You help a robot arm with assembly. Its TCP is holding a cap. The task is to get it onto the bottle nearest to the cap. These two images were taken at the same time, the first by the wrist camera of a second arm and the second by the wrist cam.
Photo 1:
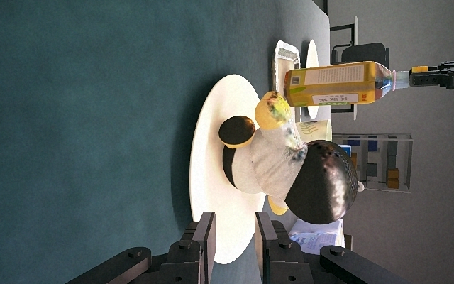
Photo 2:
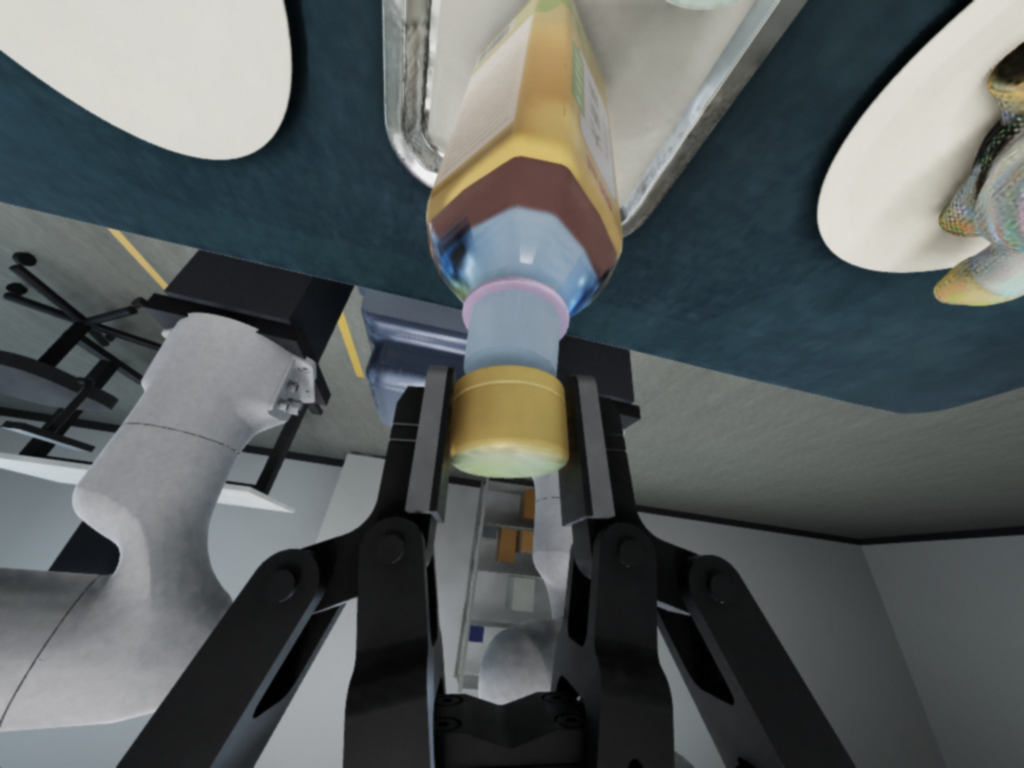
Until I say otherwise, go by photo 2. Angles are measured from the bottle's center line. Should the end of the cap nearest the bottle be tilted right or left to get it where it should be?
right

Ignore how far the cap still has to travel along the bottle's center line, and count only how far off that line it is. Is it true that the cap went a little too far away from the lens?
Yes

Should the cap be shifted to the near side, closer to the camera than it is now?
Yes
